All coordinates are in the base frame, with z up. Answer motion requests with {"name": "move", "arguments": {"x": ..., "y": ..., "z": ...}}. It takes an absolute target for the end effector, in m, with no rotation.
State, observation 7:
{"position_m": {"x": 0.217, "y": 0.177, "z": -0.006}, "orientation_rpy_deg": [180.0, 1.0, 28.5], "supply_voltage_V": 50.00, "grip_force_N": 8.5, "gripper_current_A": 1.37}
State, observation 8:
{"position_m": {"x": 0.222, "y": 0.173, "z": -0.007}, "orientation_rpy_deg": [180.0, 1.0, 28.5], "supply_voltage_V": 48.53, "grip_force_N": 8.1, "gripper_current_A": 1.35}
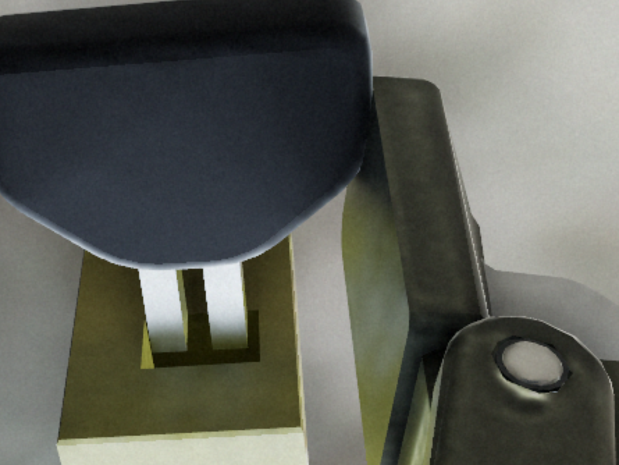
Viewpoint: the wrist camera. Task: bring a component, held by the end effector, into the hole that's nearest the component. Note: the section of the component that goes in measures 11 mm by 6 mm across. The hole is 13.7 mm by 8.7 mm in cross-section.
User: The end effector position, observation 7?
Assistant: {"x": 0.217, "y": 0.177, "z": -0.006}
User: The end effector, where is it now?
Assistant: {"x": 0.222, "y": 0.173, "z": -0.007}
